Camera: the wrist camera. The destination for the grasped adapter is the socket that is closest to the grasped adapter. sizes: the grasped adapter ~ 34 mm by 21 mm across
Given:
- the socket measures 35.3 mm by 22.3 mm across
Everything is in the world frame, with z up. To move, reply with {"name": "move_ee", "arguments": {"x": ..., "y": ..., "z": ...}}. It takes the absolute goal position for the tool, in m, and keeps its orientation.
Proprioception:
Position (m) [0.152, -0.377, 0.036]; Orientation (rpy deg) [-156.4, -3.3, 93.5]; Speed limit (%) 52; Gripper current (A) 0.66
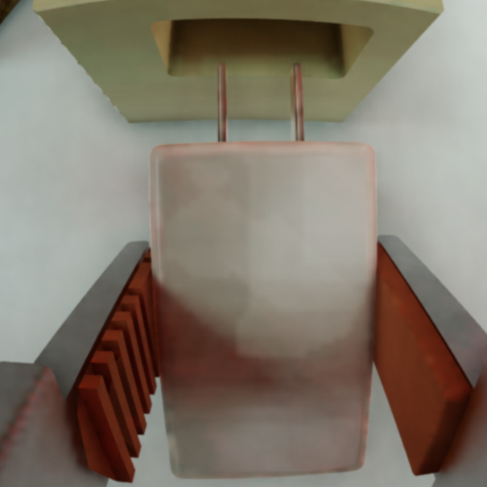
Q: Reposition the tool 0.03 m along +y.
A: {"name": "move_ee", "arguments": {"x": 0.152, "y": -0.347, "z": 0.036}}
